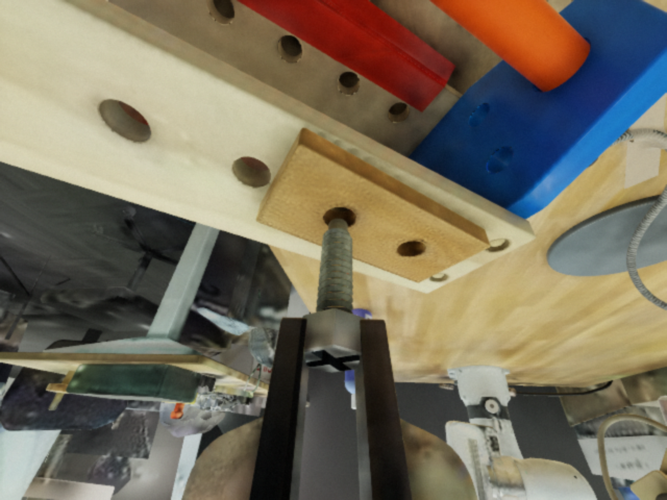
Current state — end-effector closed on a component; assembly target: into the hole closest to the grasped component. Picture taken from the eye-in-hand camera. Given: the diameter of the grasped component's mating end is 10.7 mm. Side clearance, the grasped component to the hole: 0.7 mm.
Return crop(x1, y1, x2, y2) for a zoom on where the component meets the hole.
crop(240, 160, 400, 320)
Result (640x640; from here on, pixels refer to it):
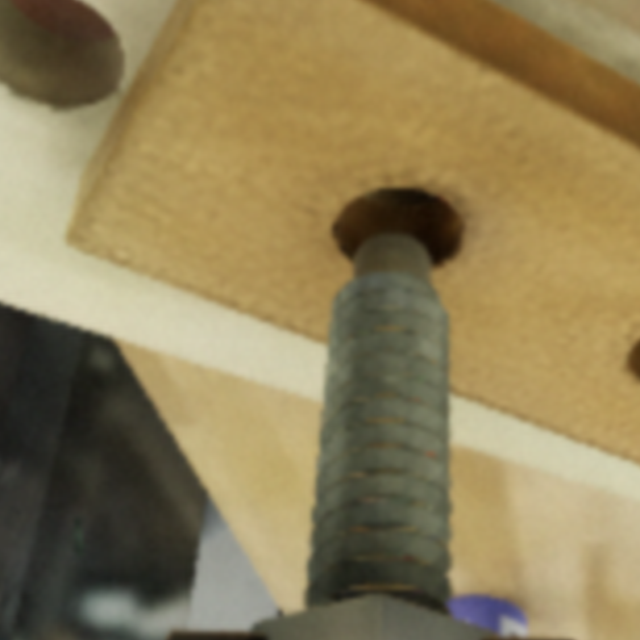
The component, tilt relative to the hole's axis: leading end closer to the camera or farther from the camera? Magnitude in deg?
7° farther
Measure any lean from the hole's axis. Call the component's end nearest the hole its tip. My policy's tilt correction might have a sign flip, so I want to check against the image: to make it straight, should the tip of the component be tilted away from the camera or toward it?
The tip should be tilted toward the camera.
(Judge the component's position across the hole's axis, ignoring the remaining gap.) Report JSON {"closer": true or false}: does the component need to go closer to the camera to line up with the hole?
{"closer": true}
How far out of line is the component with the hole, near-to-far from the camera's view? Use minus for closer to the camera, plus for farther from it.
+2 mm
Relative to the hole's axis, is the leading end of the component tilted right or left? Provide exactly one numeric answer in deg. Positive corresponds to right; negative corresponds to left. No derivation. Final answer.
0
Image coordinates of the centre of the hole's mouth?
(400, 234)
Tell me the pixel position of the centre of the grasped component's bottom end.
(392, 258)
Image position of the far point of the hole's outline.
(397, 274)
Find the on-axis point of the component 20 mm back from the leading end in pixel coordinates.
(385, 424)
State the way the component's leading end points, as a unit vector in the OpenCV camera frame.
[0.04, -0.75, 0.66]
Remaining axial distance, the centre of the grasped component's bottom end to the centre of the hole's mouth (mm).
2 mm
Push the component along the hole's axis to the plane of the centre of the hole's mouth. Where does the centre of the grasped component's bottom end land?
(393, 246)
